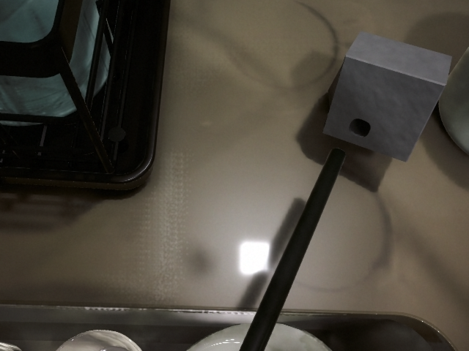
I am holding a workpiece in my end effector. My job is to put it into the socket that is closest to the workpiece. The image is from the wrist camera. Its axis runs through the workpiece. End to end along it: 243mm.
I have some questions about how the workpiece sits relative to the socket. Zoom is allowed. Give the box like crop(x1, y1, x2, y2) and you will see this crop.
crop(280, 110, 380, 210)
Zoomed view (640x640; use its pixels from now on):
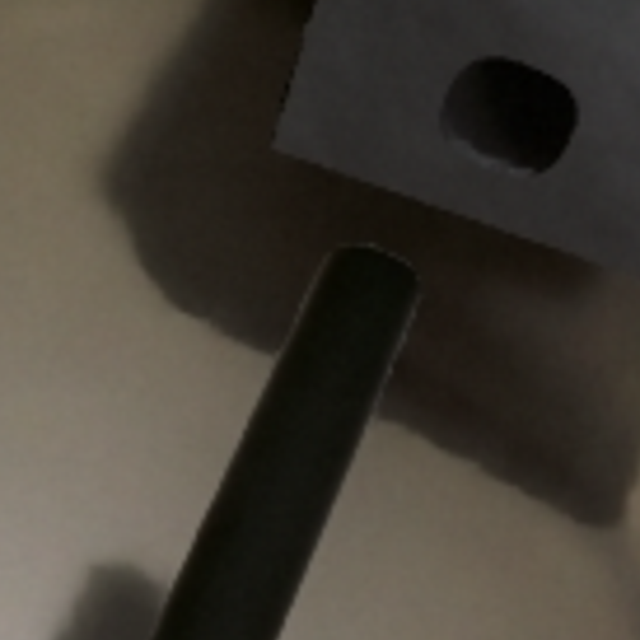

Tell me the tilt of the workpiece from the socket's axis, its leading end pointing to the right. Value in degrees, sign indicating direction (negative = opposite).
-1

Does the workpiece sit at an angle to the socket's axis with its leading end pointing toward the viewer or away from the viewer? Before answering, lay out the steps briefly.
If it were straight, the workpiece would be seen about 38° from end-on
It's seen about 41° from end-on
Its tail end leans 41 - 38 = 3° away from the viewer, so its leading end points toward the viewer
So: Toward

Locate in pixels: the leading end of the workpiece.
[371, 278]

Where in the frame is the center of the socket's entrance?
[508, 117]

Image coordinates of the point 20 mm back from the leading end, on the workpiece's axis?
[295, 453]

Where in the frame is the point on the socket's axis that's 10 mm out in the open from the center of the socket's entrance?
[477, 184]

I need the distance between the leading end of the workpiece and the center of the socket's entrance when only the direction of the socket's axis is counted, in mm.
26.2 mm

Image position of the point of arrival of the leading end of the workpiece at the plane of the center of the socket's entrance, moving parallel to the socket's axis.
[458, 95]

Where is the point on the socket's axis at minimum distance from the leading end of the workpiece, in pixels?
[424, 302]

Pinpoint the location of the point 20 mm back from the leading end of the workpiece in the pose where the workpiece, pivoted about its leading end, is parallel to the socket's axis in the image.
[293, 441]
